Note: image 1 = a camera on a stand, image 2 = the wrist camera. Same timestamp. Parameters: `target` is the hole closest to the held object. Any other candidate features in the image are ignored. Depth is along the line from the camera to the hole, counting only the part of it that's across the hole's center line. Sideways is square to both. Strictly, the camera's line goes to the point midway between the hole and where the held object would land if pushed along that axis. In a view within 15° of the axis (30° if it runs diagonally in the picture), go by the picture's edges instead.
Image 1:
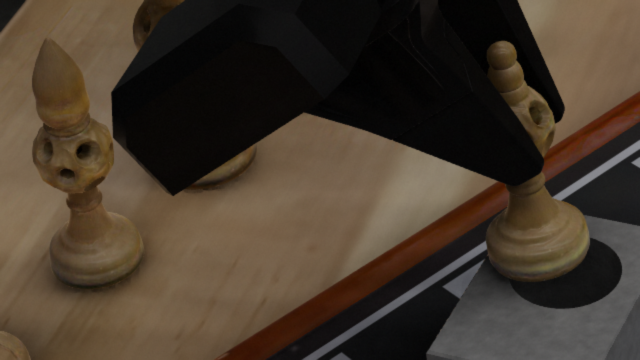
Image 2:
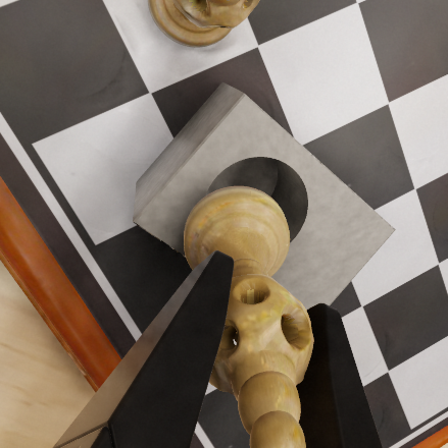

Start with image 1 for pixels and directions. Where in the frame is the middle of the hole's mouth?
[565, 271]
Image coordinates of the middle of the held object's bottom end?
[540, 253]
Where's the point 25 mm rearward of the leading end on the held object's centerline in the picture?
[525, 178]
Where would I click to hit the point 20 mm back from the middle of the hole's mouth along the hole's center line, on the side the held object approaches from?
[560, 214]
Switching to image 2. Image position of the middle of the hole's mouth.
[257, 209]
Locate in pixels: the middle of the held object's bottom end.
[235, 229]
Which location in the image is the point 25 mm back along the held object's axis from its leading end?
[243, 282]
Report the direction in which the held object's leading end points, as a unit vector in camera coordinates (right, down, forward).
[-0.15, -0.31, 0.94]
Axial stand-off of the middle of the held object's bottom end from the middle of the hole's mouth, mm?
2.6 mm
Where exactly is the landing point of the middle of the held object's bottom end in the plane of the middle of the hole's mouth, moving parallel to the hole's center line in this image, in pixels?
[234, 226]
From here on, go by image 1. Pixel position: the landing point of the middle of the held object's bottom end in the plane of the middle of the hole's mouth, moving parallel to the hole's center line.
[541, 261]
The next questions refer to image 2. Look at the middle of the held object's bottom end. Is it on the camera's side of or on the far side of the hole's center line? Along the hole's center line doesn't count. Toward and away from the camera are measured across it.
far side
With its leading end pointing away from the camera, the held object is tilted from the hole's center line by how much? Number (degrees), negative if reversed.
0
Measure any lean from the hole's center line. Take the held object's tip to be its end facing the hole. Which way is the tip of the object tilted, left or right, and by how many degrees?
Right, 8 degrees
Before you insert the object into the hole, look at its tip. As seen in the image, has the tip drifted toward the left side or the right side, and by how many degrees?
The right side, 8 degrees
